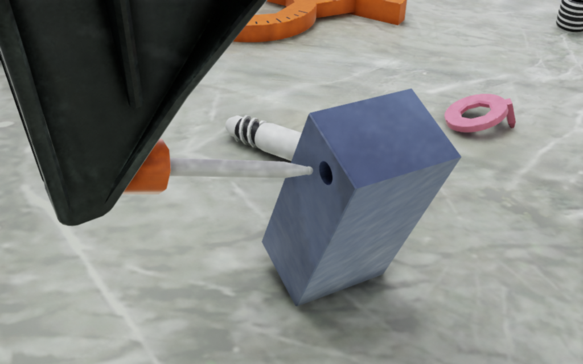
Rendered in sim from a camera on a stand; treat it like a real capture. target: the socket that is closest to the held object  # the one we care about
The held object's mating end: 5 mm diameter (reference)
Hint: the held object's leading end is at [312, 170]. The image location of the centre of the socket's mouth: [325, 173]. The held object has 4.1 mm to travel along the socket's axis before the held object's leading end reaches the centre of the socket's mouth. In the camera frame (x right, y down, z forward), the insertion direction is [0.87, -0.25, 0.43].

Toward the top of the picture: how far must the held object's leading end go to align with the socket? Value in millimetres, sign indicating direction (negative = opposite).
-1.8

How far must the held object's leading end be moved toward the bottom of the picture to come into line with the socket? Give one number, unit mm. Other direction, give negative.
1.8

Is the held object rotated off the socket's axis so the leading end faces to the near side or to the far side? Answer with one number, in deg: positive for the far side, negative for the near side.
6

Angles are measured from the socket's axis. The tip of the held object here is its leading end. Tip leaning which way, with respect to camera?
Away from the camera.

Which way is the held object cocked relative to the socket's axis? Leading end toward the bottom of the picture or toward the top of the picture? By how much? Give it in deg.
14° down

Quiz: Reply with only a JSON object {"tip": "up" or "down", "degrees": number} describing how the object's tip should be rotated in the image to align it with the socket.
{"tip": "up", "degrees": 14}
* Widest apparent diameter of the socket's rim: 25 px
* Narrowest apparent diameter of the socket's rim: 12 px
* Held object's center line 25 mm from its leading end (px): [238, 168]
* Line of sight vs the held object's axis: 58°
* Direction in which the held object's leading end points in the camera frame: [0.86, 0.01, 0.51]
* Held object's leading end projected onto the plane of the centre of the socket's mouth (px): [323, 167]
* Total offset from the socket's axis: 1.8 mm
